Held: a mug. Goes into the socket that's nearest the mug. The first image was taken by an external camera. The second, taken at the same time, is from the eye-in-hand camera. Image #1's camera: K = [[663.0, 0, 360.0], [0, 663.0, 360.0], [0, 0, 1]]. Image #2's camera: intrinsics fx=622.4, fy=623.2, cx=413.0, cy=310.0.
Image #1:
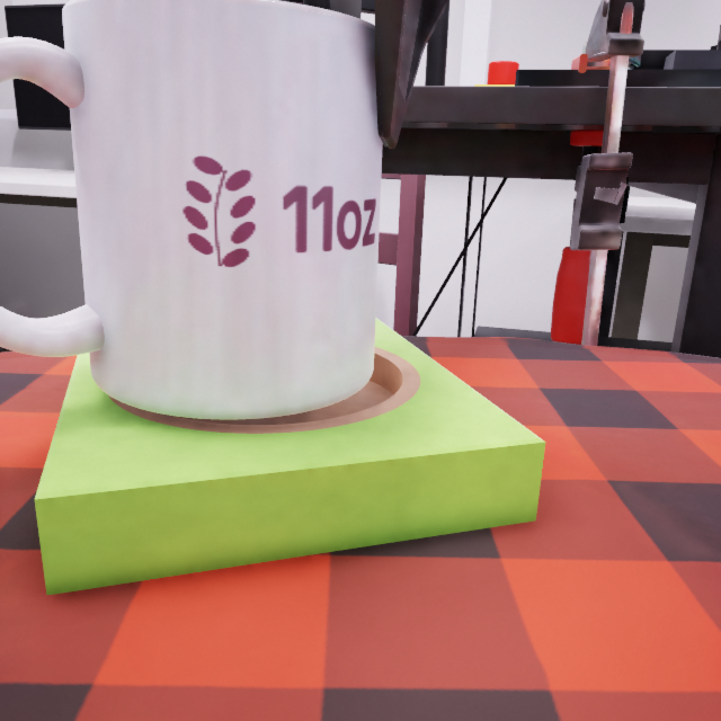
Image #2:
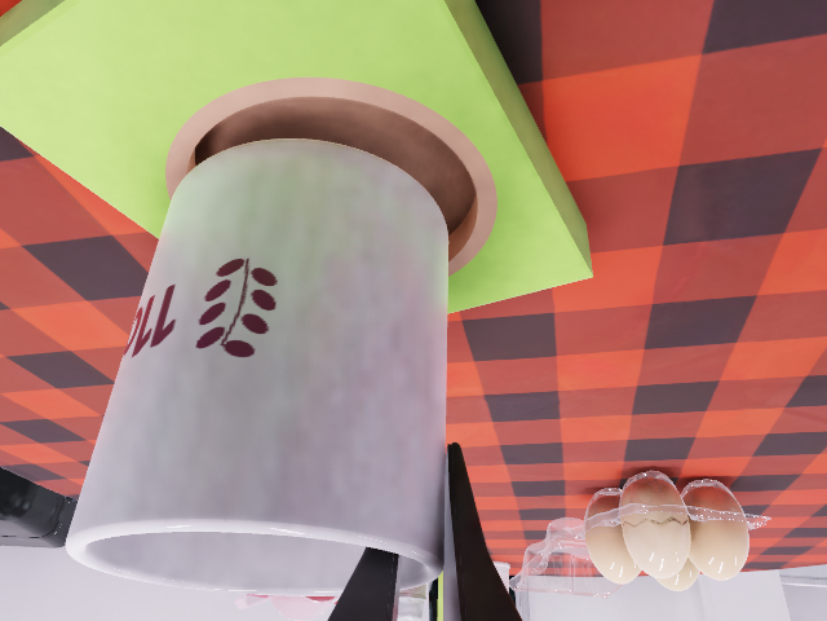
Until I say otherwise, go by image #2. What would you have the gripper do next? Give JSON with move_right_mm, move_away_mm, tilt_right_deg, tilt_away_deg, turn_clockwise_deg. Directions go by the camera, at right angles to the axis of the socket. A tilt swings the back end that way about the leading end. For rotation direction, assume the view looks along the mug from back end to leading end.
{"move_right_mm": 5.1, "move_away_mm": -9.3, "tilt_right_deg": -1, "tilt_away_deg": 0, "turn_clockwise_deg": 0}
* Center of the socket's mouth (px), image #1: x=268, y=373
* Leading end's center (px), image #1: x=237, y=371
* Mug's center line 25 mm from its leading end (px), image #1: x=237, y=292
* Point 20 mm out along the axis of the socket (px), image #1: x=267, y=311
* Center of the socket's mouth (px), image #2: x=333, y=212
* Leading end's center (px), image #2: x=312, y=234
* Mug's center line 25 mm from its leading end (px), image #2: x=303, y=303
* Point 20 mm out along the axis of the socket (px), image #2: x=325, y=266
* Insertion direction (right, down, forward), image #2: [0.04, -0.85, 0.53]
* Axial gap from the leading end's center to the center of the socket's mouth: 2.3 mm
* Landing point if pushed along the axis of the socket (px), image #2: x=313, y=228
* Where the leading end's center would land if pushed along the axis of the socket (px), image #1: x=238, y=378
